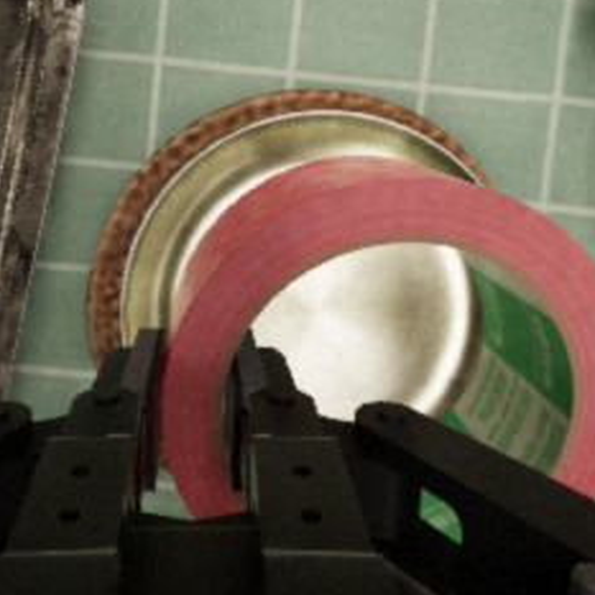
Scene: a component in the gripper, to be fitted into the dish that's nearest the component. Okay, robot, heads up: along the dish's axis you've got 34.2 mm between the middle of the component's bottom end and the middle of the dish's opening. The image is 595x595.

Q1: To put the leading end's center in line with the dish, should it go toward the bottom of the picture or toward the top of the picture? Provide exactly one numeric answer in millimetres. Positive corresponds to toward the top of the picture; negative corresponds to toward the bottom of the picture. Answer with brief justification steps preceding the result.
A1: Leading end at (349, 336), dish at (324, 316)
Gap along the axis ≈ 34.2 mm
Pushed straight in, it lands at (325, 313)
Its miss has a component of 3.7 px toward the top of the picture
Scale that way ≈ 2.93 px/mm
Offset = 3.7 / 2.93 = 1.3 mm
=> -1.3
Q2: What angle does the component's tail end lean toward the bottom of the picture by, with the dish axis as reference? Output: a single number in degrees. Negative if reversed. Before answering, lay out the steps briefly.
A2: Leading end at (349, 336)
30 mm back along its center line: (379, 386)
If it were straight, that would be at (379, 365)
The difference has a component of 21.2 px toward the bottom of the picture
At about 4.21 px/mm, that's 21.2 / 4.21 = 5.0 mm
Its tail end leans asin(5.0 / 30) = 10° that way, so its leading end points toward the top of the picture
=> +10
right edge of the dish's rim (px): (522, 317)
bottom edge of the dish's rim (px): (322, 509)
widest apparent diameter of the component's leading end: 362 px
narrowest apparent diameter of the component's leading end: 334 px
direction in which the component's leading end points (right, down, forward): [0.00, -0.22, 0.97]
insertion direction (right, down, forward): [0.01, -0.06, 1.00]
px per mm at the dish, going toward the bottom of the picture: 2.9
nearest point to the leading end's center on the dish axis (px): (348, 340)
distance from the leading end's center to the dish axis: 1.3 mm
